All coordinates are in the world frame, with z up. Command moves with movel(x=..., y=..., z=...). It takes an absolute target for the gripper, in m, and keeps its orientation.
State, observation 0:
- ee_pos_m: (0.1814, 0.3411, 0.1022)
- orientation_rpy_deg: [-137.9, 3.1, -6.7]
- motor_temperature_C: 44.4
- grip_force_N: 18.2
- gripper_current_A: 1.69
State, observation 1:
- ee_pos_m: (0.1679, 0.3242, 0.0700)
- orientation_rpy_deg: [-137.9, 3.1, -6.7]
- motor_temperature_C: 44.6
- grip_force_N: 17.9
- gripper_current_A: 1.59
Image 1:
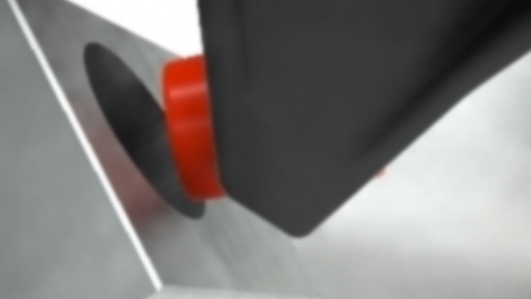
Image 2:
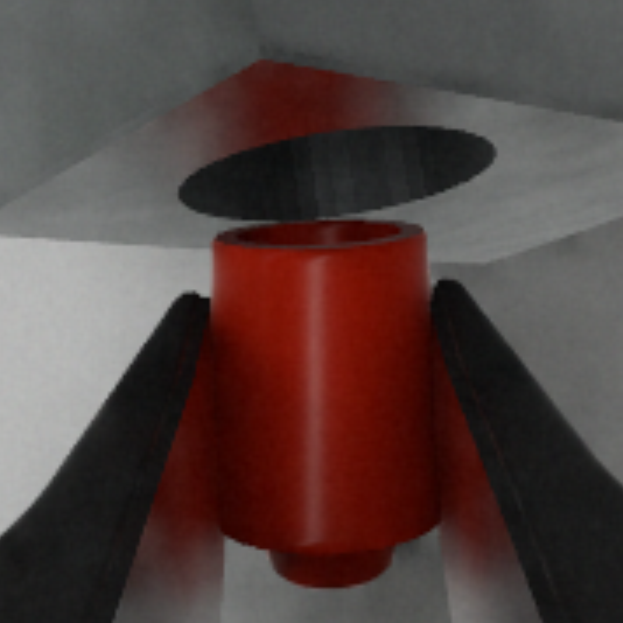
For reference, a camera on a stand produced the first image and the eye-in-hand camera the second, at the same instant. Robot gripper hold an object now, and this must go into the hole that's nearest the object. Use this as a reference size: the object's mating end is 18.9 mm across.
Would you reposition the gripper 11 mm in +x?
movel(x=0.1789, y=0.3242, z=0.0700)
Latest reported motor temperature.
44.6 C
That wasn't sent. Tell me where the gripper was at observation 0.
(0.1814, 0.3411, 0.1022)
